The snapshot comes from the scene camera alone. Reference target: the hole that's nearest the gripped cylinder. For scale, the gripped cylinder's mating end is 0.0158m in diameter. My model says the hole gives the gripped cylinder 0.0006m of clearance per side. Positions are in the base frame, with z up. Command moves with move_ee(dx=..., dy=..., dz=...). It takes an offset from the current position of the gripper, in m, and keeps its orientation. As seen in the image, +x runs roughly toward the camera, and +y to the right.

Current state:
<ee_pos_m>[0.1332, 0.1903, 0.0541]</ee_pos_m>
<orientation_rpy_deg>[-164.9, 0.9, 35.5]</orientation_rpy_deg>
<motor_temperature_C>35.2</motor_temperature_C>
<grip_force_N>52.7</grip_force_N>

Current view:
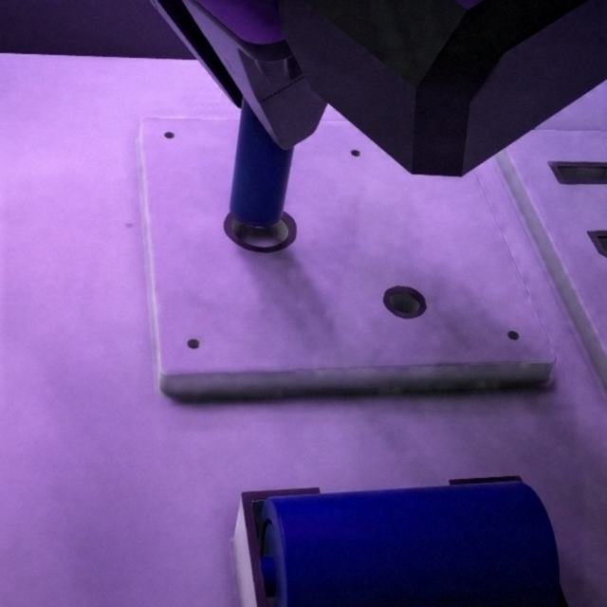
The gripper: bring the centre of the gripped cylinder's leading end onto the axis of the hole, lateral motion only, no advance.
move_ee(dx=-0.0014, dy=0.0023, dz=0.0000)
